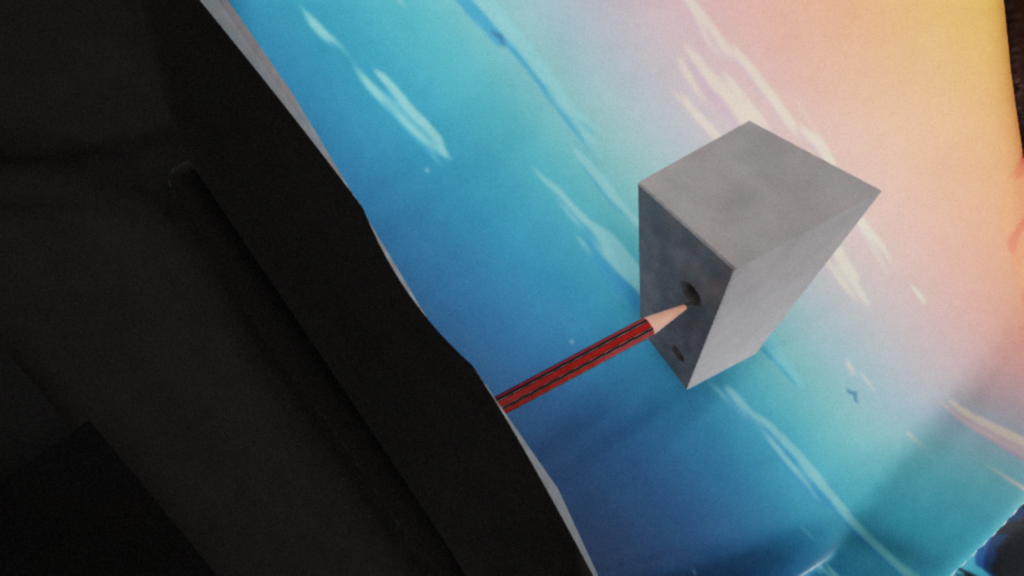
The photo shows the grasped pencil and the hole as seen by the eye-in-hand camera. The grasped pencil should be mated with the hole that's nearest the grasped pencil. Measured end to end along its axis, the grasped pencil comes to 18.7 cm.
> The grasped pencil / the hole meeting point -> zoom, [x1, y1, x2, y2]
[610, 230, 750, 370]
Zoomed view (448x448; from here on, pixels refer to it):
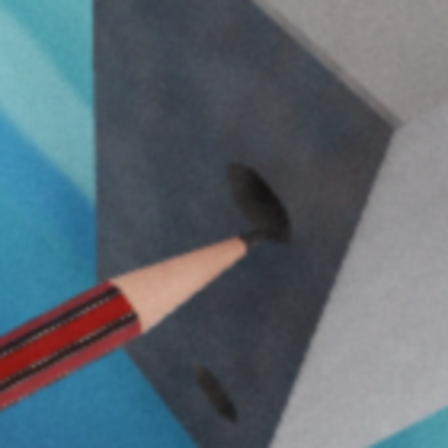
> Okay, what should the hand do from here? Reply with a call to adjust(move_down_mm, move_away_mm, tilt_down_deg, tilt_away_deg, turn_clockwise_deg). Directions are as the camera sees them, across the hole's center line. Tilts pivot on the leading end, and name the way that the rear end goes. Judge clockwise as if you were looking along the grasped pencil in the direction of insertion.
adjust(-3.1, 2.5, 0, 1, 0)
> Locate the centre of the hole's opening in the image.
[257, 203]
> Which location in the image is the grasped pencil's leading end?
[273, 227]
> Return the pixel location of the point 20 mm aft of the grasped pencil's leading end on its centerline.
[115, 312]
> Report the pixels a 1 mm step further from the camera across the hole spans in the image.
3.5
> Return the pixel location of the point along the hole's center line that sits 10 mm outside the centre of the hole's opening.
[180, 245]
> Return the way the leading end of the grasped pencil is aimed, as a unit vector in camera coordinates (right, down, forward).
[0.88, -0.48, -0.03]
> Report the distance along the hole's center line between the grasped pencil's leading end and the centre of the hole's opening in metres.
0.0011 m
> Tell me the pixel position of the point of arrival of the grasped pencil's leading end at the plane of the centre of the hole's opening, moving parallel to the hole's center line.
[282, 222]
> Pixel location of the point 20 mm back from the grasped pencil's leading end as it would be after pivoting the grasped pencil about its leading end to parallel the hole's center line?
[114, 312]
